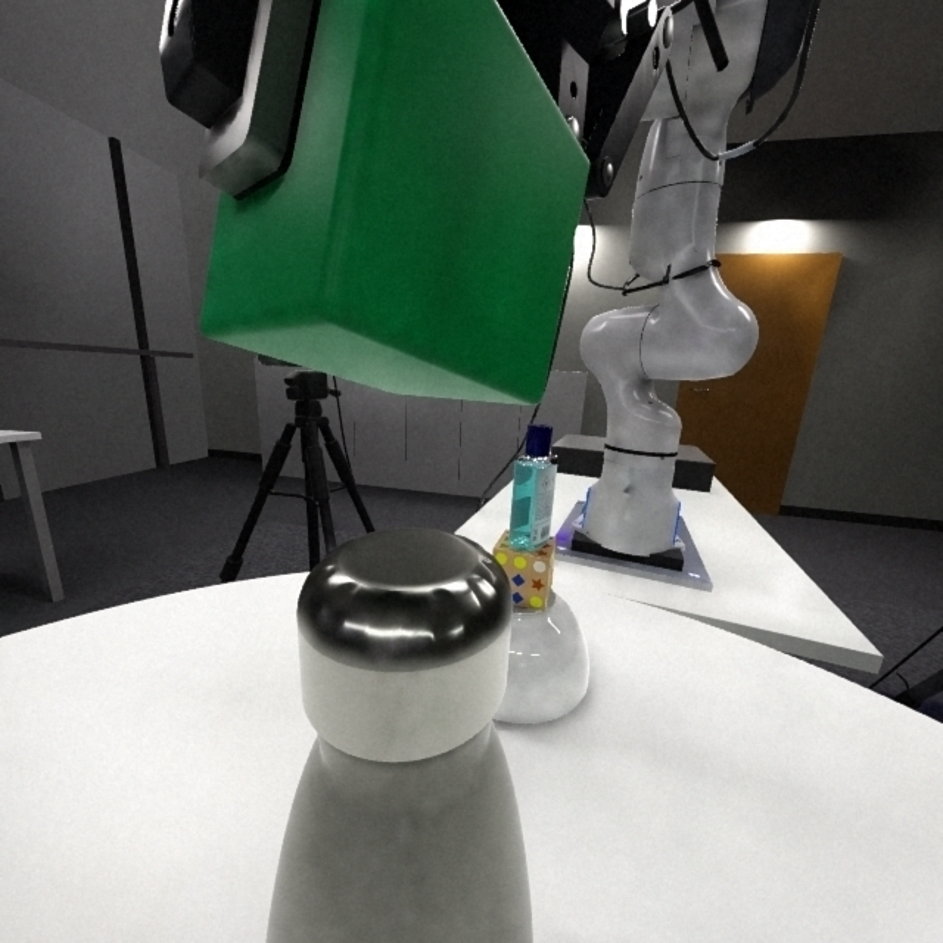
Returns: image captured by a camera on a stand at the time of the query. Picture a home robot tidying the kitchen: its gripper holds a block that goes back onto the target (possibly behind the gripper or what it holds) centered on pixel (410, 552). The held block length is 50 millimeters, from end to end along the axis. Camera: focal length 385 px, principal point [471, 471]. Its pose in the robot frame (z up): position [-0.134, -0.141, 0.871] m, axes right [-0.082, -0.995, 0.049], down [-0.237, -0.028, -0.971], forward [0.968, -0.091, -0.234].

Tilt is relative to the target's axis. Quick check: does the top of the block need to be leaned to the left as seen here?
Yes.
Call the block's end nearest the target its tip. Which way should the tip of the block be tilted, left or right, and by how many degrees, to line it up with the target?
Right, 10.1 degrees
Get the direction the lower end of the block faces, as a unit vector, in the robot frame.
[-0.16, 0.16, -0.97]
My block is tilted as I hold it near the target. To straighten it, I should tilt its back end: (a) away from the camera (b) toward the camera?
b
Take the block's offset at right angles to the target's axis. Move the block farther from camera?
No
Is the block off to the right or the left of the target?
It's off to the left.
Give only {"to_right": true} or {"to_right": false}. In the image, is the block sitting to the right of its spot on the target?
{"to_right": false}
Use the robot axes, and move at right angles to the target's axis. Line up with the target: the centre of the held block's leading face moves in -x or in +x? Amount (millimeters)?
-x, 8.4 mm
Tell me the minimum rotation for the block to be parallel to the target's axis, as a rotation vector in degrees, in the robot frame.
[-9, -9, 0]
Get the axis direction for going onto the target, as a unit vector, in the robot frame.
[0.00, 0.00, -1.00]
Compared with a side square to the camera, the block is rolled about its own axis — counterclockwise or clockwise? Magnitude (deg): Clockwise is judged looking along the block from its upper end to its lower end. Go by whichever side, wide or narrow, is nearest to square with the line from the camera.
Counterclockwise, 33.8 degrees
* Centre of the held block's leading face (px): [376, 373]
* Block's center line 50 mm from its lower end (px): [422, 116]
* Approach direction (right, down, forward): [-0.05, 0.97, 0.23]
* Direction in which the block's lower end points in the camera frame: [-0.19, 0.98, 0.06]
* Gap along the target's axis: 35.0 mm
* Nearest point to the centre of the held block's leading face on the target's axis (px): [412, 374]
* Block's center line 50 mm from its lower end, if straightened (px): [373, 71]
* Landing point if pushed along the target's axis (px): [377, 535]
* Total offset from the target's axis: 11.5 mm
